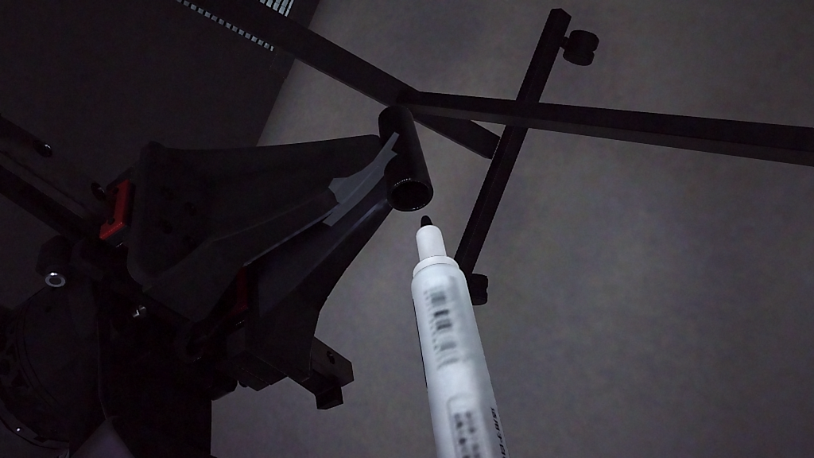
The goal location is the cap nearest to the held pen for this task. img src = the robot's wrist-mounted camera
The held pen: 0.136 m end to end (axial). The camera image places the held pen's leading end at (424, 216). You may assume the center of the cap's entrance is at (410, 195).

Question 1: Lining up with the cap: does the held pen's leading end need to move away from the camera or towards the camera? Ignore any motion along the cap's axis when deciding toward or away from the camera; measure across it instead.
towards
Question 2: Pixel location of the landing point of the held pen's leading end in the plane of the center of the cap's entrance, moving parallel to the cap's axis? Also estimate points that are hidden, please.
(421, 199)
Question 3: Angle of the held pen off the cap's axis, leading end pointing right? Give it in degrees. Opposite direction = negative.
1
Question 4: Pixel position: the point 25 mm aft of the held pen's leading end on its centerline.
(437, 277)
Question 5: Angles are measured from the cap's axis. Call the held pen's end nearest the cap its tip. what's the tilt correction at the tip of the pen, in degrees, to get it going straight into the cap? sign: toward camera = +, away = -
+5°
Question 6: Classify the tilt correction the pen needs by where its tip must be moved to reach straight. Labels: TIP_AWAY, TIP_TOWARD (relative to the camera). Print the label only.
TIP_TOWARD
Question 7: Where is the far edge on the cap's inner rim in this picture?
(413, 208)
